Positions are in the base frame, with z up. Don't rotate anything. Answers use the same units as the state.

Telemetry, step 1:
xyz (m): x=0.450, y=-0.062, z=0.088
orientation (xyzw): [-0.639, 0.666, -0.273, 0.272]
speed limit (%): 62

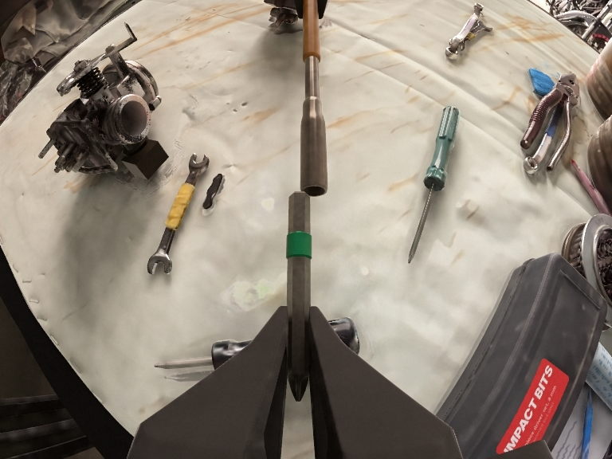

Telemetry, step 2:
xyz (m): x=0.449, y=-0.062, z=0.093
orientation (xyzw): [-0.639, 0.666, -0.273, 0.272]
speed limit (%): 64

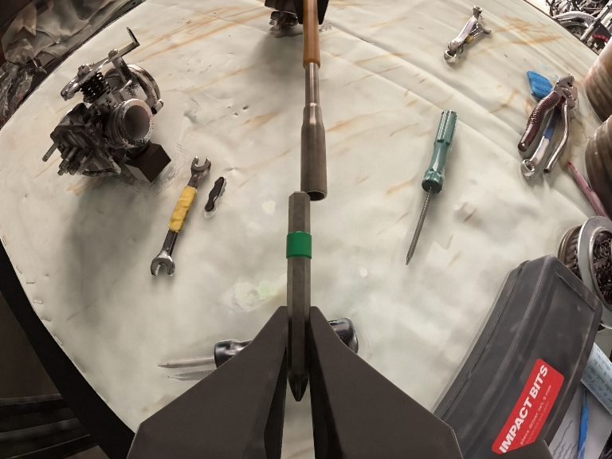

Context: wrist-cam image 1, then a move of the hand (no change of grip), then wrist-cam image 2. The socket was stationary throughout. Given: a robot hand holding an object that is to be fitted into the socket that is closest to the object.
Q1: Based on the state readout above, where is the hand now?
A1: x=0.449, y=-0.062, z=0.093
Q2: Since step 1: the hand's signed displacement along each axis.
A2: x=-0.001, y=0.000, z=0.005
